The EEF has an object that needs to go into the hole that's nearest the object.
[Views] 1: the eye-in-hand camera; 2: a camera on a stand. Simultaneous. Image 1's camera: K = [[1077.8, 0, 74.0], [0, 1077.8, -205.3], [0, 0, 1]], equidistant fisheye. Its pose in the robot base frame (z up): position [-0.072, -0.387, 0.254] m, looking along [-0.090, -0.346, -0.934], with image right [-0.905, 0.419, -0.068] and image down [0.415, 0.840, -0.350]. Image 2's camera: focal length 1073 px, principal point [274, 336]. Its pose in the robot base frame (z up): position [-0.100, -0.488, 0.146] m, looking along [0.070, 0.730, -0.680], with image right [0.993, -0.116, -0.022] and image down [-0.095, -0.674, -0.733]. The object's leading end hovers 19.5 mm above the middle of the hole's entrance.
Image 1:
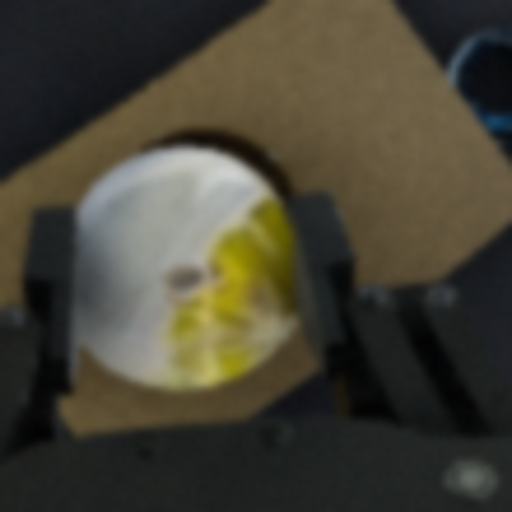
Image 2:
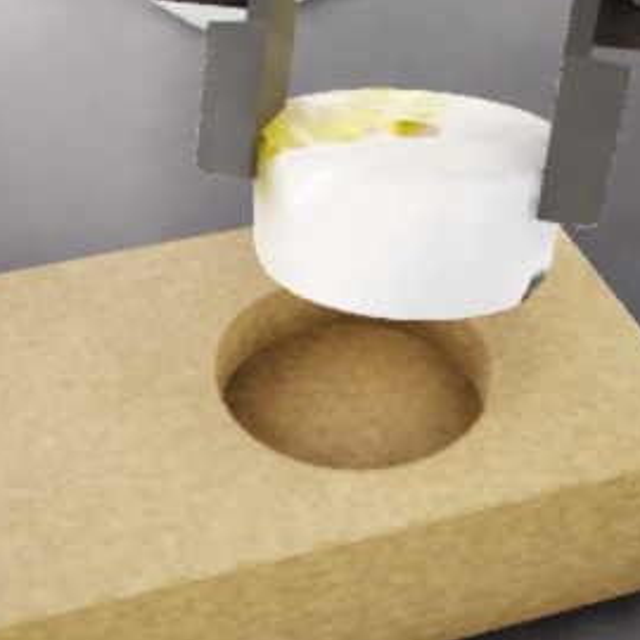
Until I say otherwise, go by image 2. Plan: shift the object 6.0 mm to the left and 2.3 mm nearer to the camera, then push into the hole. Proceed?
Not yet. Swing the object's rear end 15.1° nearer to the camera, pivoting on its leading end. Then make that move, and slide it straight in.
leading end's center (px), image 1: [180, 252]
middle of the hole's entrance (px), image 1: [203, 228]
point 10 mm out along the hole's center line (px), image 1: [206, 230]
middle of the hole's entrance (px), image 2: [352, 363]
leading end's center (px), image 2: [399, 254]
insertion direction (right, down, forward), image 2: [0.02, 0.73, 0.68]
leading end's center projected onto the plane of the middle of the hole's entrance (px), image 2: [392, 355]
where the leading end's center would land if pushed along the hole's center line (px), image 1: [177, 245]
